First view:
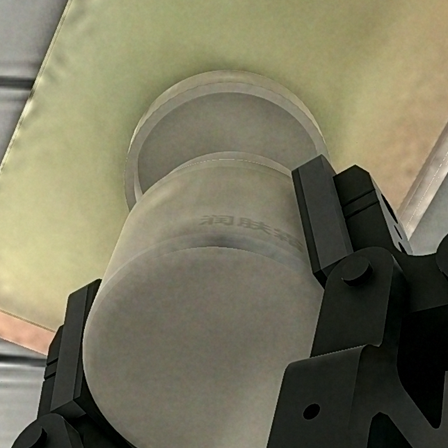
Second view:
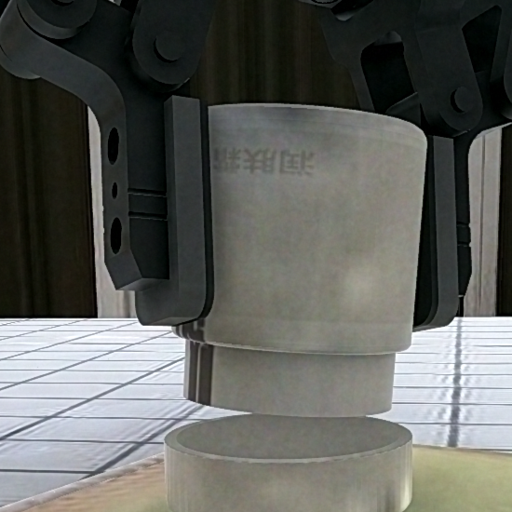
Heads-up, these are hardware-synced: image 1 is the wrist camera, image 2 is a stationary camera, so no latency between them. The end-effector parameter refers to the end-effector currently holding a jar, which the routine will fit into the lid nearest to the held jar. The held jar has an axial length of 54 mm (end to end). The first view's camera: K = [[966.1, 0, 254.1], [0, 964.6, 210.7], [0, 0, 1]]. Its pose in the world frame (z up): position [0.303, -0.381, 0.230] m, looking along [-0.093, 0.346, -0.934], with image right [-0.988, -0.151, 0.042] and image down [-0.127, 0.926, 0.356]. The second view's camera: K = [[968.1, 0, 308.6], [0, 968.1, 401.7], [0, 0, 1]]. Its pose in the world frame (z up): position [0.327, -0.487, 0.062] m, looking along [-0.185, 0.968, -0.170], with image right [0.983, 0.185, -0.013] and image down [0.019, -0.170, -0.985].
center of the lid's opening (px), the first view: (228, 184)
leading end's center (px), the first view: (232, 239)
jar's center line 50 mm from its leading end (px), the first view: (217, 356)
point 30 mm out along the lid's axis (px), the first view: (231, 234)
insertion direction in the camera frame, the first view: [-0.04, -0.36, 0.93]
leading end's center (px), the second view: (287, 399)
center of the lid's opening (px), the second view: (288, 433)
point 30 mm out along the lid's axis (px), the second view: (285, 274)
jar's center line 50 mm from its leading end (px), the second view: (303, 144)
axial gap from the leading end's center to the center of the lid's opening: 4.6 mm
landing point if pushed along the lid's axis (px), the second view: (288, 422)
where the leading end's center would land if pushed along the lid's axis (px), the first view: (232, 231)
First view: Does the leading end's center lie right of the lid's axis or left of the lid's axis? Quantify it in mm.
right, 0.2 mm
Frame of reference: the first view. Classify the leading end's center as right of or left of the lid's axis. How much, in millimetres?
right, 0.2 mm
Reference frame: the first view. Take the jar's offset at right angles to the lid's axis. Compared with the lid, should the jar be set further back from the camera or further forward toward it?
Further forward
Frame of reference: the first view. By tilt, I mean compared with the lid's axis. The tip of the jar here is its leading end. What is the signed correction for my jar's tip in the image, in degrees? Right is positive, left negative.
-4°
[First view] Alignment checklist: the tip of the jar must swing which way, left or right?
left
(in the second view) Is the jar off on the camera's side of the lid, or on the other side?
the other side
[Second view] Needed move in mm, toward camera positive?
11.5 mm
